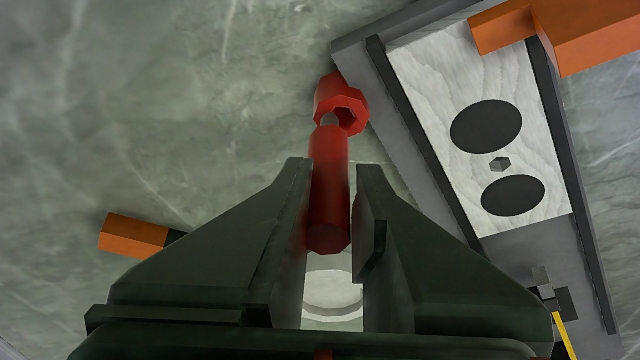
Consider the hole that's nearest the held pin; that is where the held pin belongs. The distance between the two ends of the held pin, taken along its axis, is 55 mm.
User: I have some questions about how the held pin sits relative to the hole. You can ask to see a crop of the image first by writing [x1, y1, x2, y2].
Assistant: [270, 80, 370, 180]
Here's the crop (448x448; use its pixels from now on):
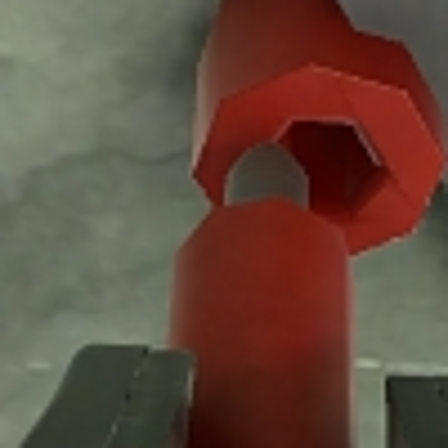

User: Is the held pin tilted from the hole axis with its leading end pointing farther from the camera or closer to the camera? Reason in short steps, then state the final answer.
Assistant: If it were straight, the held pin would be seen about 38° from end-on
It's seen about 35° from end-on
Its rear end leans 38 - 35 = 3° closer to the camera, so its leading end points farther from the camera
Answer: farther

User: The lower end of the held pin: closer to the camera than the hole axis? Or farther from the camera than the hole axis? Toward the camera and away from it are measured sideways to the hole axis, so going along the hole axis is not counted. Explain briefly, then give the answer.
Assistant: Leading end at (268, 161), hole at (318, 170)
Gap along the axis ≈ 1.2 mm
Pushed straight in, it lands at (268, 151)
Its miss has a component of 18.3 px closer to the camera
Scale that way ≈ 10.55 px/mm
Offset = 18.3 / 10.55 = 1.7 mm
Answer: closer

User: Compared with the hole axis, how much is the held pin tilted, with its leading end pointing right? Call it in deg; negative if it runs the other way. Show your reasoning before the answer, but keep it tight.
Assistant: Leading end at (268, 161)
20 mm back along its center line: (262, 330)
If it were straight, that would be at (263, 341)
The difference has a component of 0.5 px left
At about 14.61 px/mm, that's 0.5 / 14.61 = 0.0 mm
Its rear end leans asin(0.0 / 20) = 0° that way
Answer: 0

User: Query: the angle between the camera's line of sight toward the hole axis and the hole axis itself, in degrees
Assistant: 38 degrees

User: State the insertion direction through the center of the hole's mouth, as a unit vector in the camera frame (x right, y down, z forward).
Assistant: [0.03, -0.71, 0.71]

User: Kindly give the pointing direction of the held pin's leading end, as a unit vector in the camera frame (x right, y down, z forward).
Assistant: [0.03, -0.67, 0.74]
